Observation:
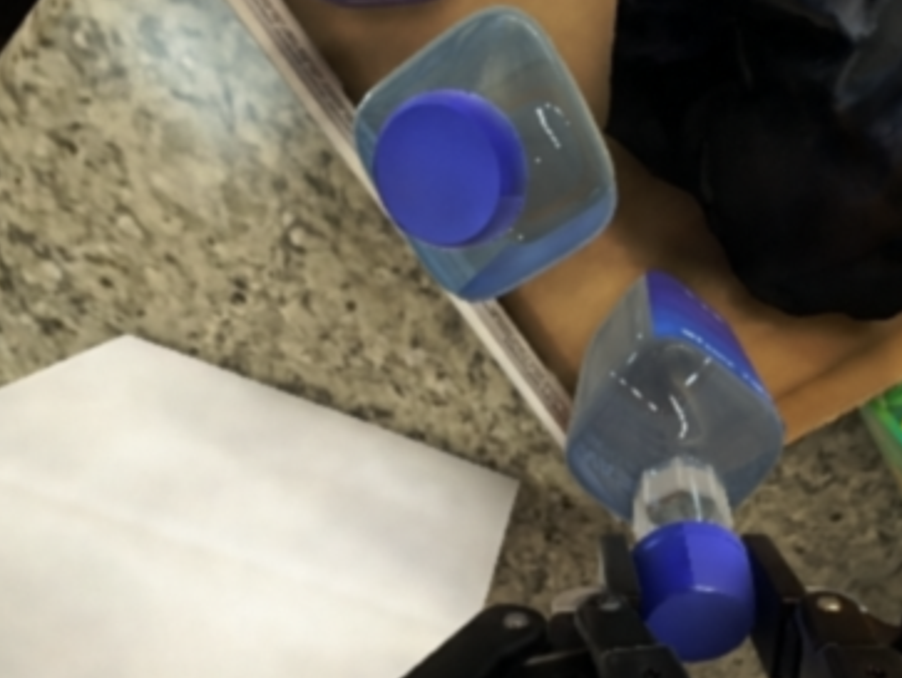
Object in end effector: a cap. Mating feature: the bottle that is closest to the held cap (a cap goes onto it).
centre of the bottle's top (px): [682, 528]
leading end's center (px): [685, 565]
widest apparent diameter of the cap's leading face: 122 px
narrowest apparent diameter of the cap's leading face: 87 px
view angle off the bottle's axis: 32°
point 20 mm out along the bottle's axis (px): [687, 572]
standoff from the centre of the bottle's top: 6.5 mm
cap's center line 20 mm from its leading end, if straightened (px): [690, 614]
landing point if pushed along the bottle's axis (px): [683, 551]

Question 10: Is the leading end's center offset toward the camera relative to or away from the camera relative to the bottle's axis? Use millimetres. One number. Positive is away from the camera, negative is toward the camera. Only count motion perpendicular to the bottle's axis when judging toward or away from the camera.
7.4

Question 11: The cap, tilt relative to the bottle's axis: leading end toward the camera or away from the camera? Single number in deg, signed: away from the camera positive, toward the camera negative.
-9

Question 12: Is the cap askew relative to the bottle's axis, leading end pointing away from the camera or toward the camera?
toward

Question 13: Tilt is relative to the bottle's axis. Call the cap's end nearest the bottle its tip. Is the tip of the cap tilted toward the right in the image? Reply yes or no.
no

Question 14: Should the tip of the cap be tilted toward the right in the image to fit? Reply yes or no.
yes
